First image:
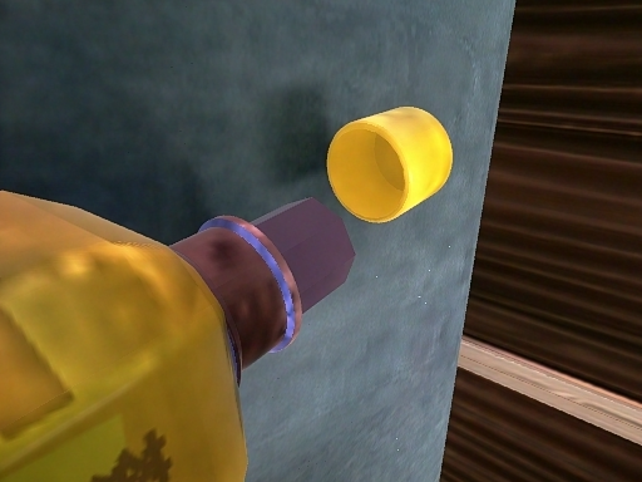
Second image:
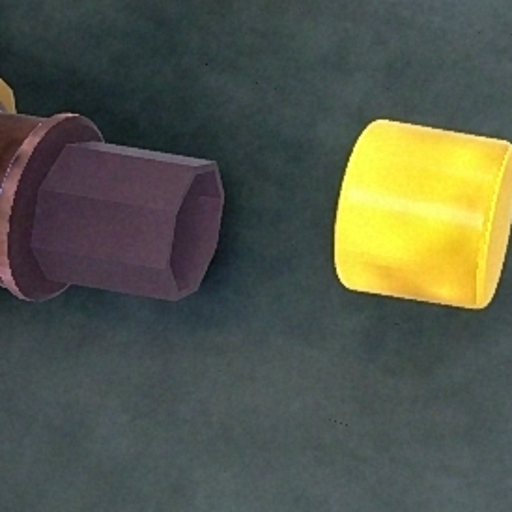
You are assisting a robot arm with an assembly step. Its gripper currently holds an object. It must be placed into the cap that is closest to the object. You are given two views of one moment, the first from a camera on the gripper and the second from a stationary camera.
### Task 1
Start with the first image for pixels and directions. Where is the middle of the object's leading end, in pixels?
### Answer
(316, 242)
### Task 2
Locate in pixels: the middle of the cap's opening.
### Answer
(364, 174)
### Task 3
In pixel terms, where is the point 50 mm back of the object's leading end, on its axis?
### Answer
(136, 348)
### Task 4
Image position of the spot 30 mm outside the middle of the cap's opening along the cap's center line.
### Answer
(289, 209)
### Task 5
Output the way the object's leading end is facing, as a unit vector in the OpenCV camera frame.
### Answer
[0.64, -0.38, 0.67]
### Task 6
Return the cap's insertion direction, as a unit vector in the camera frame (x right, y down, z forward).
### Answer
[0.66, -0.37, 0.66]
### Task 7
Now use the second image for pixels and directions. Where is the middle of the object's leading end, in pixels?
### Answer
(197, 230)
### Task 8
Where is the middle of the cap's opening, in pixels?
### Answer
(359, 202)
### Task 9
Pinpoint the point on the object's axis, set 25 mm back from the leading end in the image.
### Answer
(53, 206)
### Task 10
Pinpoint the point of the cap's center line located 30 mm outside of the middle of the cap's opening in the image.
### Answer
(191, 174)
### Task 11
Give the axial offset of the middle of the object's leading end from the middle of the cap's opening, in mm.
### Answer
24.8 mm
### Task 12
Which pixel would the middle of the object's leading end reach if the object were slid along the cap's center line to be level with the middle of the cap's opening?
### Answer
(341, 254)
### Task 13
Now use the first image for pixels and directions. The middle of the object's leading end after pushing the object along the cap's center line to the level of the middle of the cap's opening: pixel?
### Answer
(374, 210)
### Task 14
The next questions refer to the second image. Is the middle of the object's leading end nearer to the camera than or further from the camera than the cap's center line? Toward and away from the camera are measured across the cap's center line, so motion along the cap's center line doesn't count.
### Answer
Nearer
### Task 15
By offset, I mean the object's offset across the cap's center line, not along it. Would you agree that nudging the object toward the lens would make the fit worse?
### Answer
Yes
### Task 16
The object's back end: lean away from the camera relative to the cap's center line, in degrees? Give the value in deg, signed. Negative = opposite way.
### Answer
-1
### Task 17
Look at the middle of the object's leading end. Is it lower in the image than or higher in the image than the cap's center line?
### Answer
Lower
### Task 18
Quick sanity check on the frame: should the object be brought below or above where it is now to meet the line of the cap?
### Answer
Above
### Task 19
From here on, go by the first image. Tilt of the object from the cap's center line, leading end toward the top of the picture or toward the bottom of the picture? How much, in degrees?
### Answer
Up, 1 deg
